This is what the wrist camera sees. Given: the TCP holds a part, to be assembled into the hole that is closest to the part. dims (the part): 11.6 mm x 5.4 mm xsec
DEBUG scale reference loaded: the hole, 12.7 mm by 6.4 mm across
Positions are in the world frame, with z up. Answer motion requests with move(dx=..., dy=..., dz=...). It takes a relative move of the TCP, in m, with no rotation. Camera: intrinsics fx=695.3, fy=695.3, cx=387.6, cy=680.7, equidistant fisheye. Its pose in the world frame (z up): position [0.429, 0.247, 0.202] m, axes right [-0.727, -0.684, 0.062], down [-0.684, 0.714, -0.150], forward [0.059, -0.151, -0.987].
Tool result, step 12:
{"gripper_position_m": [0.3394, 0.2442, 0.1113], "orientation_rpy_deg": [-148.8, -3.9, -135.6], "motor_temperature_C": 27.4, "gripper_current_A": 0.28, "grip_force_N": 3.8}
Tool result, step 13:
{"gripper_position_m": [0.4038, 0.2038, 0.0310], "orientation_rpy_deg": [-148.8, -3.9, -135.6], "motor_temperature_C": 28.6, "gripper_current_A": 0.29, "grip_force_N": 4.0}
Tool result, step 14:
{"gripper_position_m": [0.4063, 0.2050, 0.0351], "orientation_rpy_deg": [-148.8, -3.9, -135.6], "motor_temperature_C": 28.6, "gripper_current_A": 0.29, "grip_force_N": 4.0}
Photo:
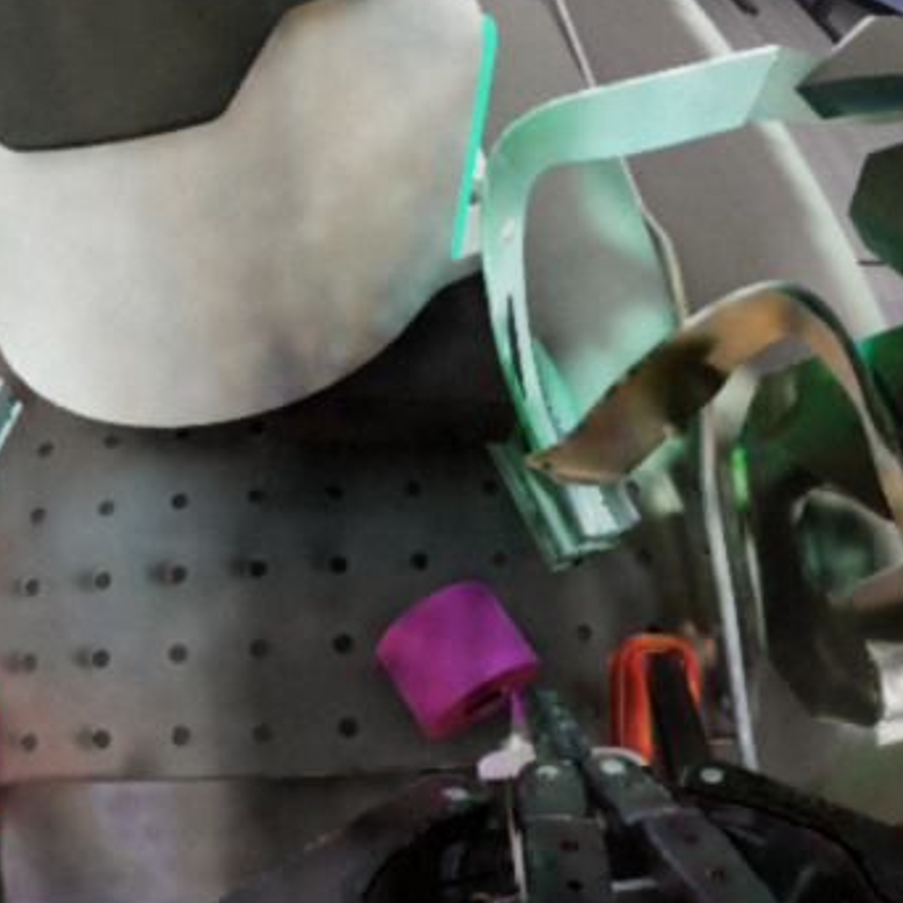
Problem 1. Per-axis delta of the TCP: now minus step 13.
[0.0025, 0.0012, 0.0041]
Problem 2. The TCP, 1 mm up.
move(dx=0.0000, dy=0.0000, dz=0.0010)
